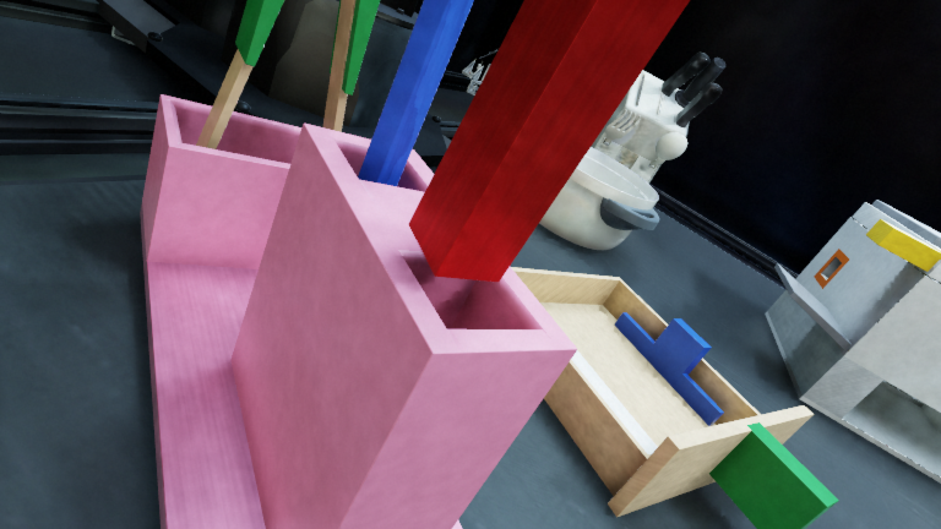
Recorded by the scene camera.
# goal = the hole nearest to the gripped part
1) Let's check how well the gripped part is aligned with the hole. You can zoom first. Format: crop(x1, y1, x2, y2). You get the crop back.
crop(240, 0, 690, 450)
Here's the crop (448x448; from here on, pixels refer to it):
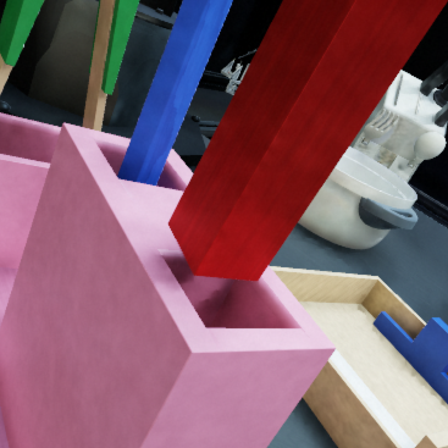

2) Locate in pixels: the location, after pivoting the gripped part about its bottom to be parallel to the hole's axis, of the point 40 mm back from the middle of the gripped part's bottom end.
(312, 53)

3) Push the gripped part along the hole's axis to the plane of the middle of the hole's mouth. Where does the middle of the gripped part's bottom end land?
(203, 271)

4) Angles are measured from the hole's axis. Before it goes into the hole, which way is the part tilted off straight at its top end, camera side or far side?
Camera side

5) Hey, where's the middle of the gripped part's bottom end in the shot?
(212, 252)

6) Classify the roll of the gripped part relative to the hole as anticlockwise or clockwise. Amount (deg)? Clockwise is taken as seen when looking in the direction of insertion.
clockwise, 1.1°

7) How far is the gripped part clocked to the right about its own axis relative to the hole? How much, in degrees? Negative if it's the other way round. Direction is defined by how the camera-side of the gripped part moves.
-1.1

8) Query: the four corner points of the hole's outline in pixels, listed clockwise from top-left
(160, 250), (246, 259), (299, 326), (207, 326)

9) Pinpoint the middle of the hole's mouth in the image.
(229, 288)

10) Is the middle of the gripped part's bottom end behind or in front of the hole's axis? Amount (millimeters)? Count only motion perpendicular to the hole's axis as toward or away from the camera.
behind, 1.3 mm

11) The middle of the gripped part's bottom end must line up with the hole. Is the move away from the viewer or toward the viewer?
toward

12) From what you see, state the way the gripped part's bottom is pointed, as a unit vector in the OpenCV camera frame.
[-0.46, 0.73, 0.50]

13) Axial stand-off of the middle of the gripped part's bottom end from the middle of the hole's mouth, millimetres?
4.5 mm

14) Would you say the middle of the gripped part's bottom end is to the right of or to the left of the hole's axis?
left

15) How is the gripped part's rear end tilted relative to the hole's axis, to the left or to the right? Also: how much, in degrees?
right, 3.6°

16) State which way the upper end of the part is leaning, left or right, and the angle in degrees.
Right, 3.6 degrees

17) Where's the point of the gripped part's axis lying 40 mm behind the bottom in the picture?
(325, 62)
